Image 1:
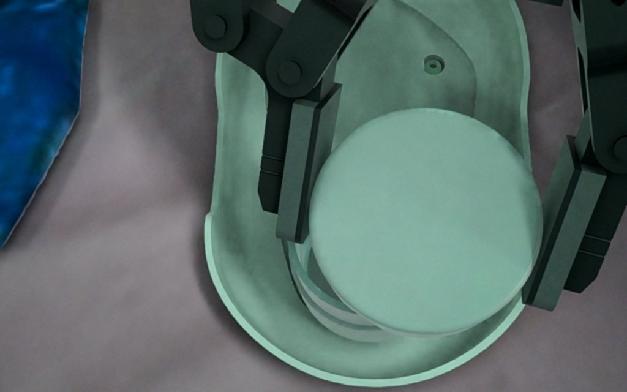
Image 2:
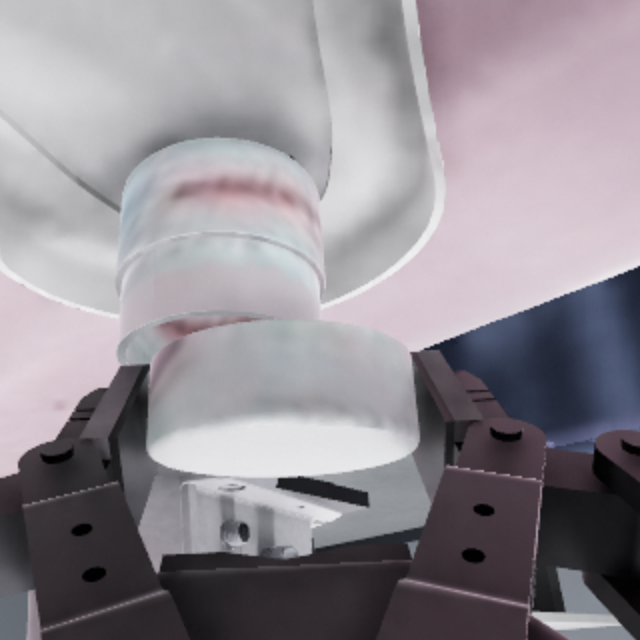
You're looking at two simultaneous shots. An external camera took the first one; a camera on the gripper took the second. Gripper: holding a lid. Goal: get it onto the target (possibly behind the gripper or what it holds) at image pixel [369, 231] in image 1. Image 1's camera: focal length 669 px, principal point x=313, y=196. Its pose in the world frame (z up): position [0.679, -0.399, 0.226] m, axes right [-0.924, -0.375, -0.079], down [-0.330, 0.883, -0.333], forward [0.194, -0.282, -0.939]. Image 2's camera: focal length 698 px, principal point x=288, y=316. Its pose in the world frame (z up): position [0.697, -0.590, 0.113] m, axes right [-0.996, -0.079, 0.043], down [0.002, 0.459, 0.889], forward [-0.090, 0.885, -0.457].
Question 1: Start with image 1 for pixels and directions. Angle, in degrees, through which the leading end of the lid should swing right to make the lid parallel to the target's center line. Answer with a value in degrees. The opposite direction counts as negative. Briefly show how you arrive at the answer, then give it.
Leading end at x=420, y=231
10 mm back along its center line: x=422, y=222
If it were straight, that would be at x=423, y=219
The difference has a component of 0.9 px left
At about 4.04 px/mm, that's 0.9 / 4.04 = 0.2 mm
Its tail end leans asin(0.2 / 10) = 1° that way, so its leading end points right
So: -1
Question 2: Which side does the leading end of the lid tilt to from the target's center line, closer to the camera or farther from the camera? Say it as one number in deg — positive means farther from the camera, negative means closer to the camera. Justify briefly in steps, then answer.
If it were straight, the lid would be seen about 17° from end-on
It's seen about 12° from end-on
Its tail end leans 17 - 12 = 5° closer to the camera, so its leading end points farther from the camera
So: 5
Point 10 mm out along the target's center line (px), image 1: x=369, y=220
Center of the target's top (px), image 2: x=221, y=359
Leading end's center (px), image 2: x=281, y=367
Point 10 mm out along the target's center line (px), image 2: x=221, y=402
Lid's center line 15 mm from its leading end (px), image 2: x=283, y=435
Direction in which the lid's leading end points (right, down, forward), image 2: [-0.03, -0.92, 0.38]
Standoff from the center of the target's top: 3.6 mm
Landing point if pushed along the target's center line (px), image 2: x=280, y=351
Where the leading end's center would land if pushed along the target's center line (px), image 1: x=419, y=234
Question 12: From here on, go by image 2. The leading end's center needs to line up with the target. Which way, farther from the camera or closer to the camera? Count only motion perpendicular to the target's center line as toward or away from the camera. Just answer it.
Farther
